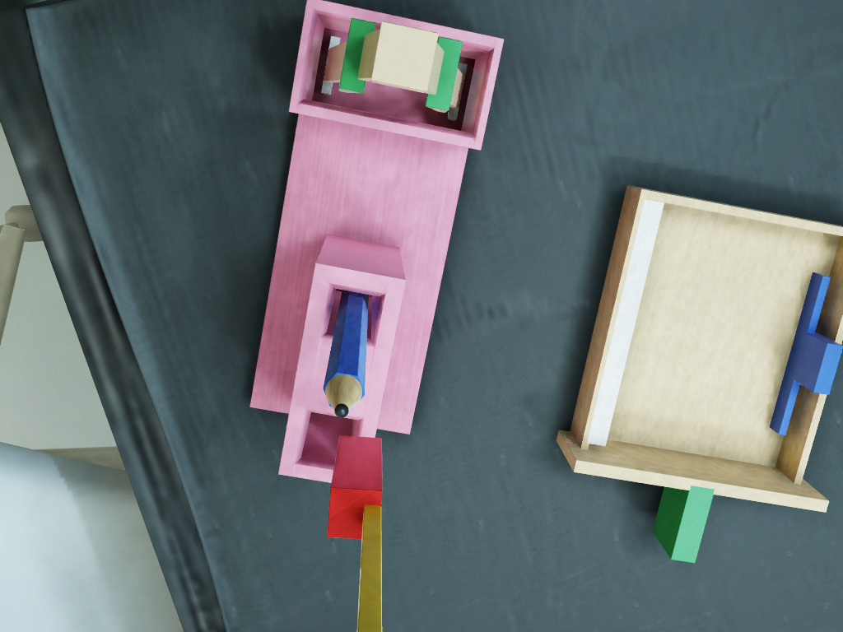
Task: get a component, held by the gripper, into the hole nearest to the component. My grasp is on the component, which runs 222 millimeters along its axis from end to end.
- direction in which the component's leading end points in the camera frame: [-0.05, -0.12, 0.99]
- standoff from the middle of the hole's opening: 26.9 mm
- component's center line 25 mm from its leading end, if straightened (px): (357, 485)
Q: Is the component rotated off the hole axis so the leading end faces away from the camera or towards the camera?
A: away
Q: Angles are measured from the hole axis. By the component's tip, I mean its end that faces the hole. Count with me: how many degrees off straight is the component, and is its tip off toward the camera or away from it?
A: 5 degrees, away from the camera.
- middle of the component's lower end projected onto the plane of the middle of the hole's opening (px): (360, 431)
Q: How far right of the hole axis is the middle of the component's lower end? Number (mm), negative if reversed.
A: 11.5
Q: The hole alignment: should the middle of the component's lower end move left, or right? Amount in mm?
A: 11.5 mm left
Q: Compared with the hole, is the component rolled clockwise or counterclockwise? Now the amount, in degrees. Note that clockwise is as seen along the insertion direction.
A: 6° counterclockwise
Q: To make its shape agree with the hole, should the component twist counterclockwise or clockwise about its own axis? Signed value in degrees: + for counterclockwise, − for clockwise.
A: -6
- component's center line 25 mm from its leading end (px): (357, 478)
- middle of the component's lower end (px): (359, 457)
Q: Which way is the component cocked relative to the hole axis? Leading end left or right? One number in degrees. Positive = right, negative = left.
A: 1
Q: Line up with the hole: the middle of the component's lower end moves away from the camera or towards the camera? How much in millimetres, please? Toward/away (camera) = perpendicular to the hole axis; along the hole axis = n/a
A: 4.9 mm away
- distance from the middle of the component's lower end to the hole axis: 12.5 mm
